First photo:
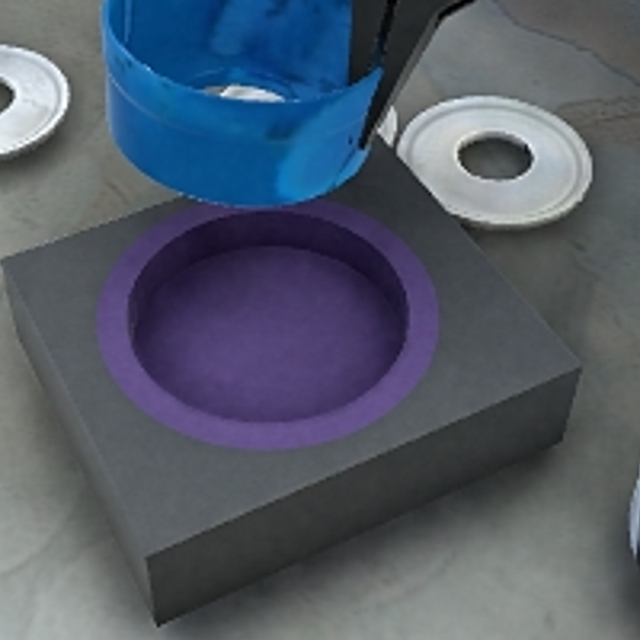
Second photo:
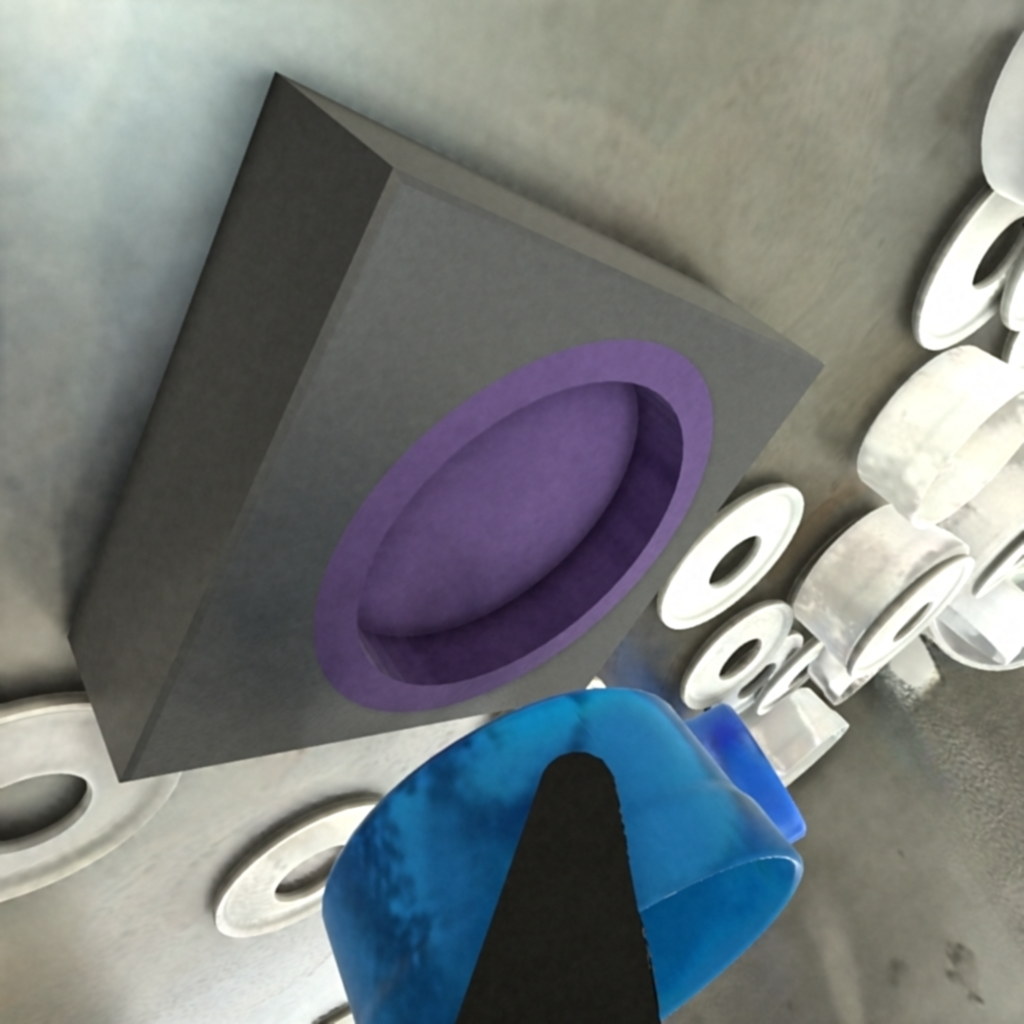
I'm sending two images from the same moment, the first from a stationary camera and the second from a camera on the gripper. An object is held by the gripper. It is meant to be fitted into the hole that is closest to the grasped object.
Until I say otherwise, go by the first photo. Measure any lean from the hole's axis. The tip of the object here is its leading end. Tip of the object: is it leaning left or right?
Left.
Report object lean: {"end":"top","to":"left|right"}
{"end":"top","to":"right"}
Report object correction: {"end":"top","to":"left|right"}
{"end":"top","to":"left"}
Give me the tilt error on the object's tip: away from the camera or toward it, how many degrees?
Toward the camera, 3.2°
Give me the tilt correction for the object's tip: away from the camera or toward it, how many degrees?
Away from the camera, 3.2°
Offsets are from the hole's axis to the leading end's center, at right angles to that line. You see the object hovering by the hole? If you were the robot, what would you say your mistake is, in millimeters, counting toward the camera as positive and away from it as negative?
-28.8 mm
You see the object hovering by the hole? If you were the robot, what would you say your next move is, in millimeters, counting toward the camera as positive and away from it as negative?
+28.8 mm
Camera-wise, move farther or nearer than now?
Nearer
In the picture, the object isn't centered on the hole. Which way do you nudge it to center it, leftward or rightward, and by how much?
Rightward, 4.8 mm
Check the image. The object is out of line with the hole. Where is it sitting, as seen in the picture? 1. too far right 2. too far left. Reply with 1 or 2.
2
